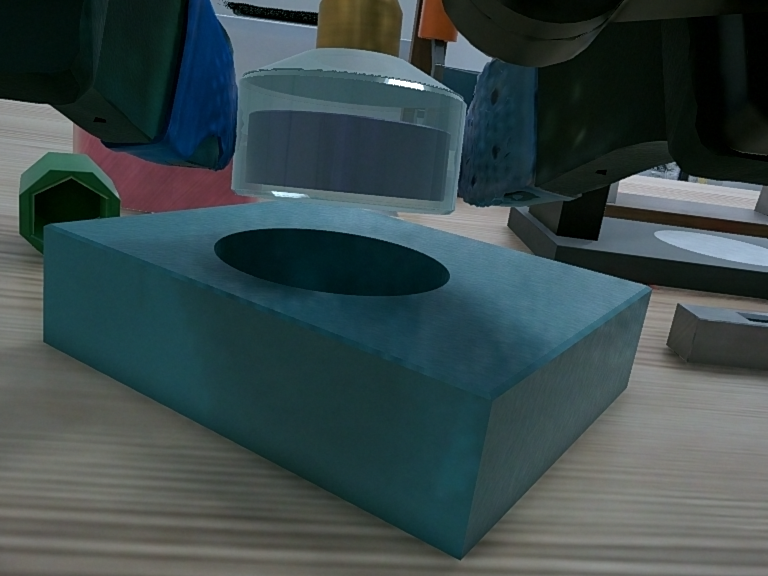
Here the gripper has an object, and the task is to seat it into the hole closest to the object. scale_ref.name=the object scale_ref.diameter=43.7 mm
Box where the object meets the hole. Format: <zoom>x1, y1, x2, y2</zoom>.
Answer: <zoom>140, 0, 600, 460</zoom>
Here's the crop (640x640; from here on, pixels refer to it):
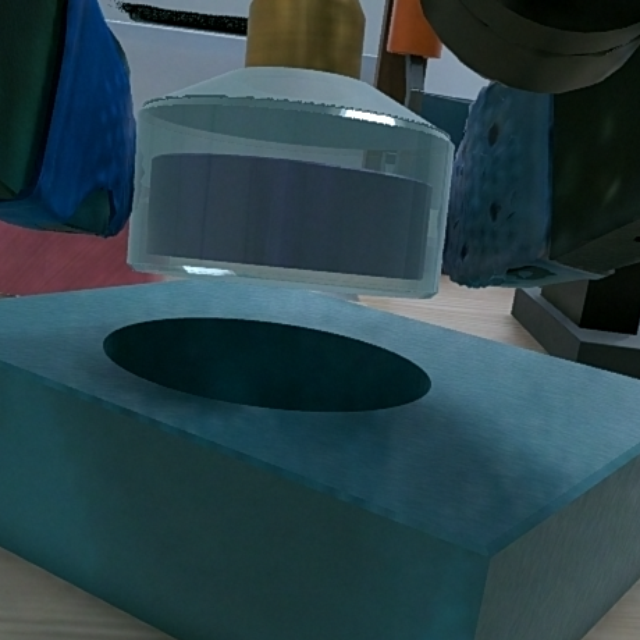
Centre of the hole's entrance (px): [269, 358]
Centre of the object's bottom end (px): [283, 284]
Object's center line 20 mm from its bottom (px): [296, 140]
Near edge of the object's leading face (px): [282, 288]
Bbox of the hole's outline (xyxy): [102, 317, 430, 411]
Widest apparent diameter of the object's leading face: 313 px
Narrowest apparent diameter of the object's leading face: 7 px
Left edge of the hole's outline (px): [105, 337]
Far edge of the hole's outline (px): [274, 322]
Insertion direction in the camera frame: [-0.14, 0.95, 0.29]
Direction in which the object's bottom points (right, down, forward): [-0.10, 0.99, 0.13]
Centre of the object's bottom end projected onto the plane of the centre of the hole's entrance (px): [275, 349]
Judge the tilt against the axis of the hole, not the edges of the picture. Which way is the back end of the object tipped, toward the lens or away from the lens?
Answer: Away from the lens
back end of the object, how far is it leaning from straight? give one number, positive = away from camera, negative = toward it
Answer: +9.4°
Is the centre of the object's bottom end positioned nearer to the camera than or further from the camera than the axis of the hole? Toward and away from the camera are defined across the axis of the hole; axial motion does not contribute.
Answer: Further
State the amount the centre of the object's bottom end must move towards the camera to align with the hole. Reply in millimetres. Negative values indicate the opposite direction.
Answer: 5.5
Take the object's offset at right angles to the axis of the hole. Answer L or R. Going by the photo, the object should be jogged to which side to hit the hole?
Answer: L
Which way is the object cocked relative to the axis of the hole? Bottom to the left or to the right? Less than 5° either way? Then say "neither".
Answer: neither
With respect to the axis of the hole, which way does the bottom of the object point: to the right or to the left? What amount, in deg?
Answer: 2.1° right
